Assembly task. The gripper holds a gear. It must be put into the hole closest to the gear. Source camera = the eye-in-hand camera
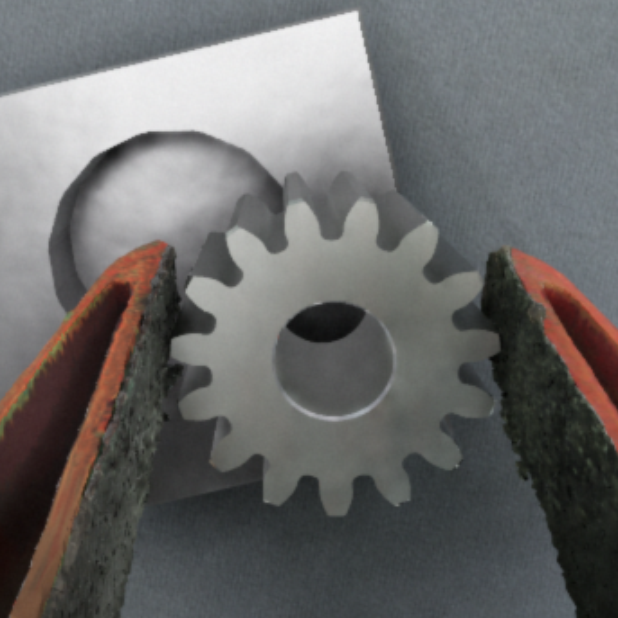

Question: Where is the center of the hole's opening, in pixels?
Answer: [175, 255]
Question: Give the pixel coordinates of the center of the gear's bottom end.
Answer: [321, 297]
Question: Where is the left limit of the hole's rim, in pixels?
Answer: [48, 256]
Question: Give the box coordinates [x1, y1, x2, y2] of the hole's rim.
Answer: [48, 130, 300, 375]
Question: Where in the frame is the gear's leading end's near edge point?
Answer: [322, 168]
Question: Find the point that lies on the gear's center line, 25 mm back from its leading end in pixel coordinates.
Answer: [333, 360]
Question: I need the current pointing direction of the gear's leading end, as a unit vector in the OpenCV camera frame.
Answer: [0.04, -0.11, 0.99]
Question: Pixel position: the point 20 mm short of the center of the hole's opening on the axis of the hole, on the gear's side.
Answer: [162, 289]
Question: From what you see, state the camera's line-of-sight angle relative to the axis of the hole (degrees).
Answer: 15.9°
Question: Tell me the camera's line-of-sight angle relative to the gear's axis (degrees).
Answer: 18.6°
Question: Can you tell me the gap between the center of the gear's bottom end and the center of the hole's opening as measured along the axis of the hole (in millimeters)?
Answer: 14 mm
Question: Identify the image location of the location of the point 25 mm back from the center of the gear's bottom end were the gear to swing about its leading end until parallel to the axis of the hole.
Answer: [344, 360]
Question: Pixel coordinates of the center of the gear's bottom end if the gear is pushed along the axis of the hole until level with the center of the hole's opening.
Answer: [312, 273]
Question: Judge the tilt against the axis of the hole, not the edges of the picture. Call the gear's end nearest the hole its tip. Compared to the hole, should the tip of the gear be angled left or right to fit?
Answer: Left.
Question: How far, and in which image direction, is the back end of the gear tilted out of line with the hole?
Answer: 3.0° to the left
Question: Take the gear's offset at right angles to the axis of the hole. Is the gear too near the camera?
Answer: No
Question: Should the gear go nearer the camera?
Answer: Yes
